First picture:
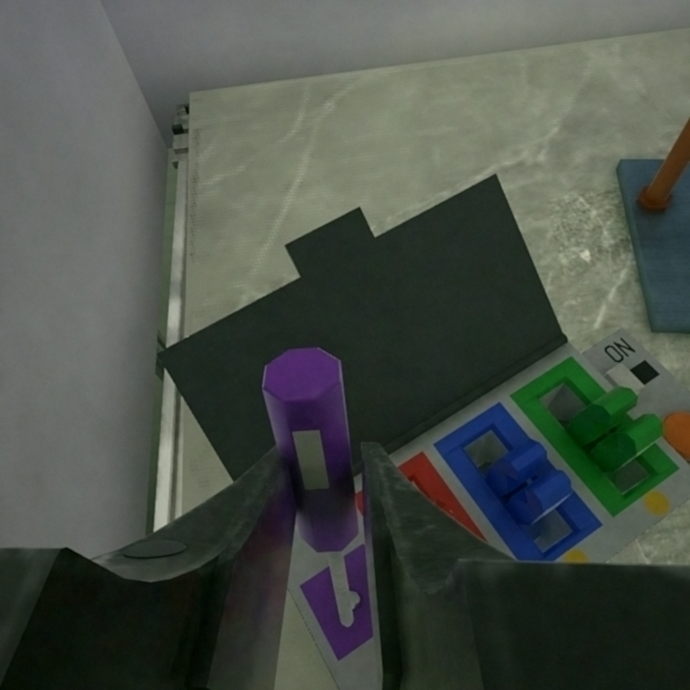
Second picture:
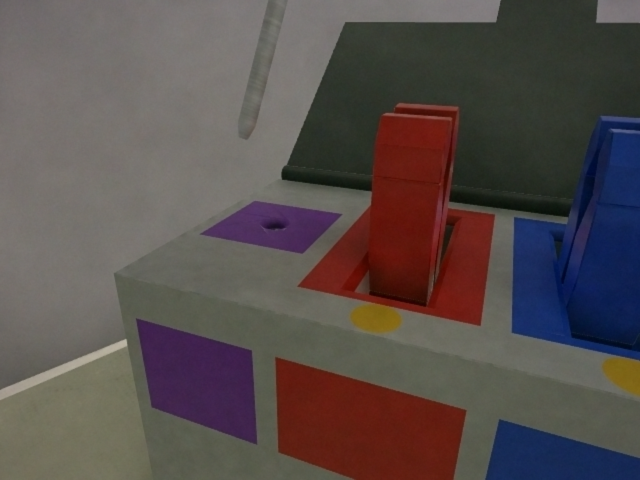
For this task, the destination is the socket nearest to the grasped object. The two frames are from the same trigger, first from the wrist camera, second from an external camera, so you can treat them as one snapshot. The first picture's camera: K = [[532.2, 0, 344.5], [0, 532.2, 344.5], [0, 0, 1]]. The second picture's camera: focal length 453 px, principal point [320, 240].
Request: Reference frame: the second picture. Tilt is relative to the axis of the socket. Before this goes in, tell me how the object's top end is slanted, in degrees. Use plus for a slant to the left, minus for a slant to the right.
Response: -17°
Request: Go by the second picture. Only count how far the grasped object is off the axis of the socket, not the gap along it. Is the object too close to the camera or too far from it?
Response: Too close
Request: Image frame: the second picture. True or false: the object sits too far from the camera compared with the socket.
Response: False
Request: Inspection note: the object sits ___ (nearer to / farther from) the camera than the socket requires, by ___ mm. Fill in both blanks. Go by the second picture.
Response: Nearer to, 5.1 mm
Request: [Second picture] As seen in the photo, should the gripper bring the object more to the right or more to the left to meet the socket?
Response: It should bring it more to the right.
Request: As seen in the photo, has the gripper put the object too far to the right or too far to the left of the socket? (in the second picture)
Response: It has put it too far to the left.
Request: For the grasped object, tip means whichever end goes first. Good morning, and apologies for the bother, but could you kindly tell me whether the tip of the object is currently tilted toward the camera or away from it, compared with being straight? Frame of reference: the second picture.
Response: Toward
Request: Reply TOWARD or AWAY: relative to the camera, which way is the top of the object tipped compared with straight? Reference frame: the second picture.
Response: AWAY
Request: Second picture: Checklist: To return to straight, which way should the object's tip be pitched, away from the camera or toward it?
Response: The tip should be pitched 11° away from the camera.
